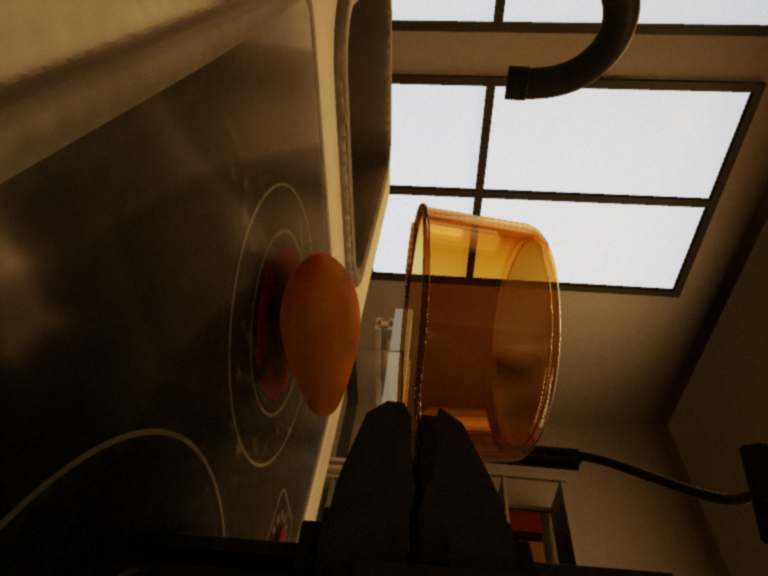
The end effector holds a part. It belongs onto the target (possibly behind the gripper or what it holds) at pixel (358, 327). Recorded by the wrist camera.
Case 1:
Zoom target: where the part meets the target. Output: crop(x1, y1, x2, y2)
crop(190, 126, 640, 576)
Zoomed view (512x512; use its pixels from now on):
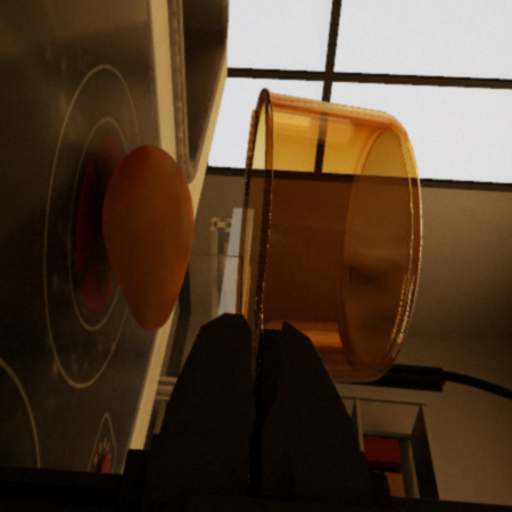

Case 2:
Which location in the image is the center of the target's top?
(192, 229)

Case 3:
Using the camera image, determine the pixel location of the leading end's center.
(248, 233)

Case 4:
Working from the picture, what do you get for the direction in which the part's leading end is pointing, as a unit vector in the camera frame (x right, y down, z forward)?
[-1.00, -0.09, -0.01]

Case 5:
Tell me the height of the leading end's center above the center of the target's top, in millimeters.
15.9 mm

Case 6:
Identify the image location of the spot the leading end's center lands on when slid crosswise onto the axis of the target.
(247, 233)

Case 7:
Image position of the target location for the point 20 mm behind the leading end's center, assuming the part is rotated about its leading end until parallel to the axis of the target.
(317, 238)

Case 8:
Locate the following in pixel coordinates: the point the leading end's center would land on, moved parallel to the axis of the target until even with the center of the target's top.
(194, 230)

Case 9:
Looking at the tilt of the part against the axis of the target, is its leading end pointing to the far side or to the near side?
near side

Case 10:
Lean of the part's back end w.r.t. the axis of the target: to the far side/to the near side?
far side

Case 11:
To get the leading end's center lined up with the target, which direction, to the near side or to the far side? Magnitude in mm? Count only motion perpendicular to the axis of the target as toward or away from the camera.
Hard to tell from this view: probably between 8.0 mm to the near side and 3.0 mm to the far side. A closer look or another angle would help.

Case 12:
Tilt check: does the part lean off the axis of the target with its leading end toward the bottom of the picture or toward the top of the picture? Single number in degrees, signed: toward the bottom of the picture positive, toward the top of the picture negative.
-1.1
